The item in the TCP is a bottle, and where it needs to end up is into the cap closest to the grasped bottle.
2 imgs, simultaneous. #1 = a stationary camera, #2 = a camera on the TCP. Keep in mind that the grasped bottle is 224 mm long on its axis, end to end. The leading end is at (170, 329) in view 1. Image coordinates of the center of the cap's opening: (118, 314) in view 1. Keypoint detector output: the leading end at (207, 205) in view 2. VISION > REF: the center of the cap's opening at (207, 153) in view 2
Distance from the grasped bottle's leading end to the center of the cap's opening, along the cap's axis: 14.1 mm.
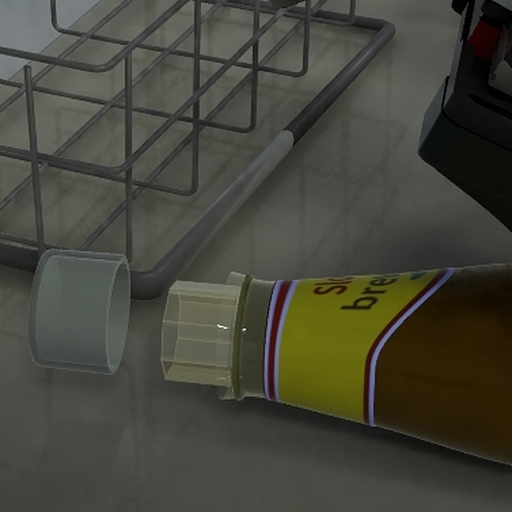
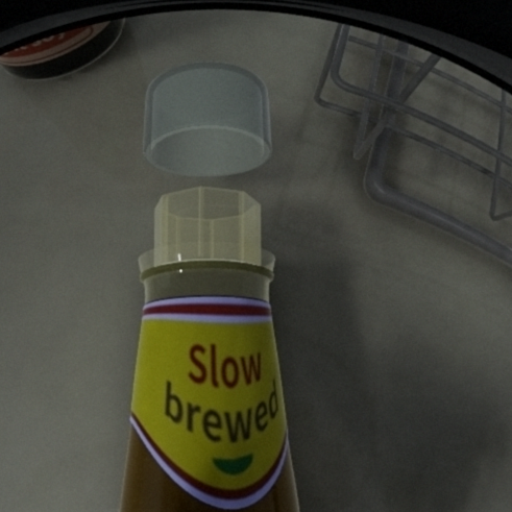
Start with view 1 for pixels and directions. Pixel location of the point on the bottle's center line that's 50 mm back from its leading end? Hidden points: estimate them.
(361, 348)
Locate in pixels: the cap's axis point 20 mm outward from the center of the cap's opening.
(193, 322)
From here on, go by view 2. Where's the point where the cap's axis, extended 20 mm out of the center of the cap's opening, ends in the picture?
(208, 222)
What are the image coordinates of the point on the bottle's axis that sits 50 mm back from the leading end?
(207, 396)
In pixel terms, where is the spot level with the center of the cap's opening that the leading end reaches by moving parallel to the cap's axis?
(206, 158)
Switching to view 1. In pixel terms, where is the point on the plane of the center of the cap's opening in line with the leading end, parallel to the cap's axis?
(118, 324)
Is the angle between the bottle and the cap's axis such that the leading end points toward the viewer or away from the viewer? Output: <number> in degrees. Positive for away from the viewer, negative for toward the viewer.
1
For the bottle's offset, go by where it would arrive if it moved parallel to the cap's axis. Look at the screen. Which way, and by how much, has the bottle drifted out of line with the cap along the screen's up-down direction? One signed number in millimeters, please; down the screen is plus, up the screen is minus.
+3 mm
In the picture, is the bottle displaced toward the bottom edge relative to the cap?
Yes
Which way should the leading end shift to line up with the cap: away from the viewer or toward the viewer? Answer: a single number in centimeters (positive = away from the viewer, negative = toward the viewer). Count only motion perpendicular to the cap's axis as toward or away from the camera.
-0.1
